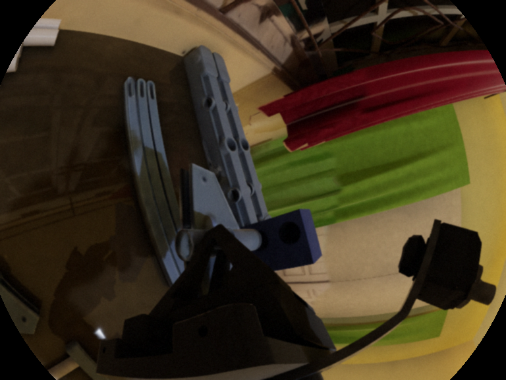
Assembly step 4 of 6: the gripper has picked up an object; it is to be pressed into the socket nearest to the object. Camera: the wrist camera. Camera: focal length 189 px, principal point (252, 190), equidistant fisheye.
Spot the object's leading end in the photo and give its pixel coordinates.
(252, 239)
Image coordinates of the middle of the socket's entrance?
(258, 240)
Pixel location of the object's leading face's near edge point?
(261, 237)
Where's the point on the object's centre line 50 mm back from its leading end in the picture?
(220, 242)
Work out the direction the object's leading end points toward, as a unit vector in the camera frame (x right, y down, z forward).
[0.54, 0.15, 0.83]
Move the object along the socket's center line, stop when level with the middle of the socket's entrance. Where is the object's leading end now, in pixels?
(260, 237)
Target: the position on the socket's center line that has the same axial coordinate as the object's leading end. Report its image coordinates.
(250, 242)
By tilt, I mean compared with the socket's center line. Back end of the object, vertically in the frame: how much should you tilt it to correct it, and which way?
3.0°, down
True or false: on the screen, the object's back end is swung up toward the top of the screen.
True
